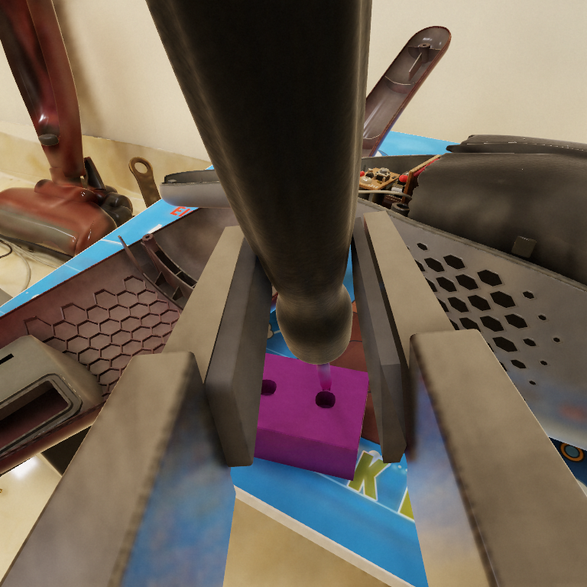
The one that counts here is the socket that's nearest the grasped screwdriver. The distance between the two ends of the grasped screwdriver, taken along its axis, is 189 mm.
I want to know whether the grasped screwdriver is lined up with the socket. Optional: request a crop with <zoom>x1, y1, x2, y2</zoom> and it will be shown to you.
<zoom>280, 300, 400, 420</zoom>
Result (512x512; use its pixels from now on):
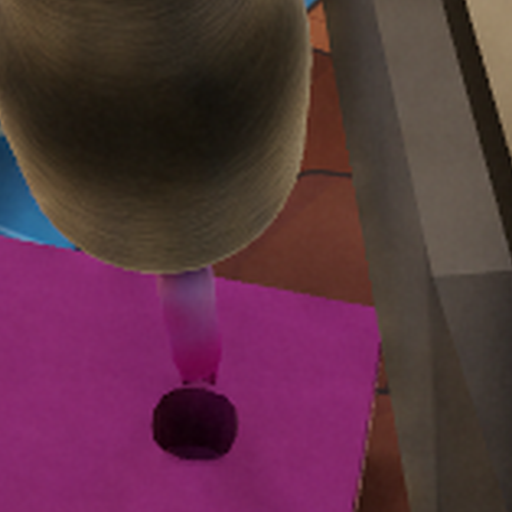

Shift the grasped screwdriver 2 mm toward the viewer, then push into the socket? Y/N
No. Tilt the grasped screwdriver's tail end 3 degrees to the right and 25 degrees away from the viewer, pivoting on its lower end. Then make that move, and push it straight in.

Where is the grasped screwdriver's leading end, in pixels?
(200, 376)

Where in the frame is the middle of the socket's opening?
(195, 423)

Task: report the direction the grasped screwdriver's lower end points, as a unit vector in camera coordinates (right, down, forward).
[0.10, 0.40, 0.91]

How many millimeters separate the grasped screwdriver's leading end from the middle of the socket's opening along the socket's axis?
5 mm

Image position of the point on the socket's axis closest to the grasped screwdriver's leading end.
(196, 392)

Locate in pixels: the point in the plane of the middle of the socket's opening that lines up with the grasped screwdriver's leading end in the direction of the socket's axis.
(198, 408)

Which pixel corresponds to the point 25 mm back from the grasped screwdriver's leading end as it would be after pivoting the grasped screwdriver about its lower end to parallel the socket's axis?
(210, 211)

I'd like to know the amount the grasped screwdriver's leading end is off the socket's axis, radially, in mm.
2 mm
